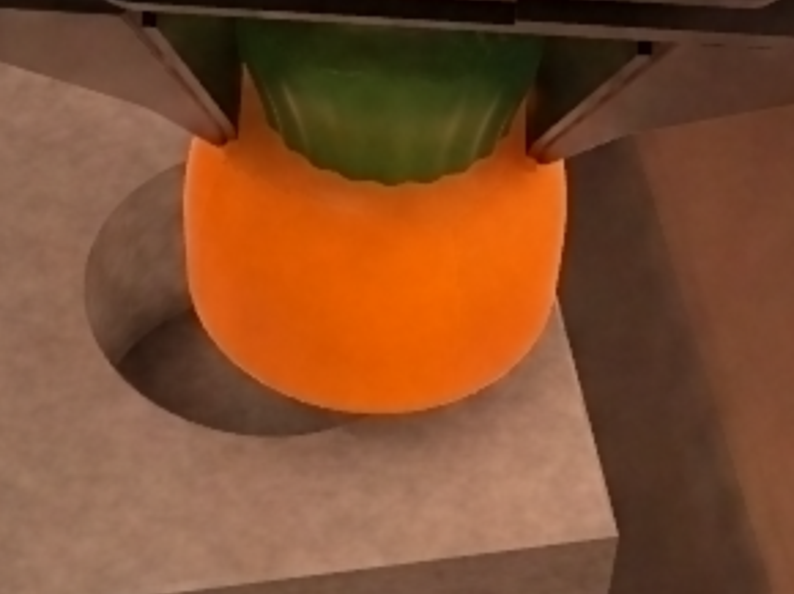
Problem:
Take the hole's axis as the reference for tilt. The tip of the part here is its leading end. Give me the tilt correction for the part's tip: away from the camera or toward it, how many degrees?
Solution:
Away from the camera, 5°

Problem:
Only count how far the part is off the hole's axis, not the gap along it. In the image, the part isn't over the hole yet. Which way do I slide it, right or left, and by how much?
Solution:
Left, 10 mm

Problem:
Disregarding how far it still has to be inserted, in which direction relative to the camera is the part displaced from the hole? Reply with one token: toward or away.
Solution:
toward
